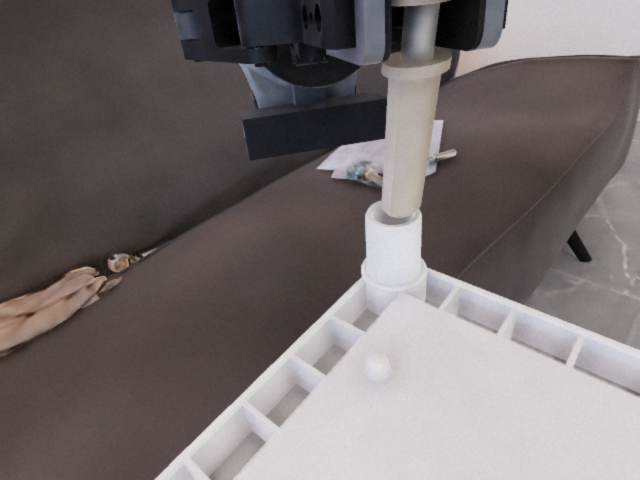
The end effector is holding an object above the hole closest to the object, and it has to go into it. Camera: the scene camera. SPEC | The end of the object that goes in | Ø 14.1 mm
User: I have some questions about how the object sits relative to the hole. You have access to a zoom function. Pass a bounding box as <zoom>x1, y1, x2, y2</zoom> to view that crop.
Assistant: <zoom>330, 100, 520, 290</zoom>
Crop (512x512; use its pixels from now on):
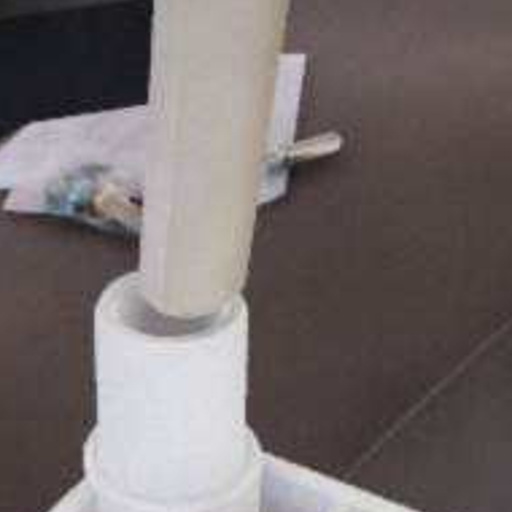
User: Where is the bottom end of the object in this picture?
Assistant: [189, 295]
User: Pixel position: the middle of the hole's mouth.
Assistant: [169, 302]
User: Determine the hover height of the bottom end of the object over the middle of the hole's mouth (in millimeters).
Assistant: 3.0 mm
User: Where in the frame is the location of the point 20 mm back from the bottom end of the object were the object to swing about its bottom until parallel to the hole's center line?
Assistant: [190, 153]
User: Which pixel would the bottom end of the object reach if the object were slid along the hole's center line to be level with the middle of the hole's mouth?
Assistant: [189, 314]
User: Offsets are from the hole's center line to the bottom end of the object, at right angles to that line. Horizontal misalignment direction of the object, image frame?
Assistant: right
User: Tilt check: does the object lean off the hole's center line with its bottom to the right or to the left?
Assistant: Left
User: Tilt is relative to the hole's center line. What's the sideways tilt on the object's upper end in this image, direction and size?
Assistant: Right, 2°
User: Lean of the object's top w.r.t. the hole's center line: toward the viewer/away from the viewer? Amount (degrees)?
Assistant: Toward, 4°
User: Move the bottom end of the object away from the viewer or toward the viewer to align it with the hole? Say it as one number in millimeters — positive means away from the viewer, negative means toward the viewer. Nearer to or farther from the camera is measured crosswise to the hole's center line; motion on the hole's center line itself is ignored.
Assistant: 2.9
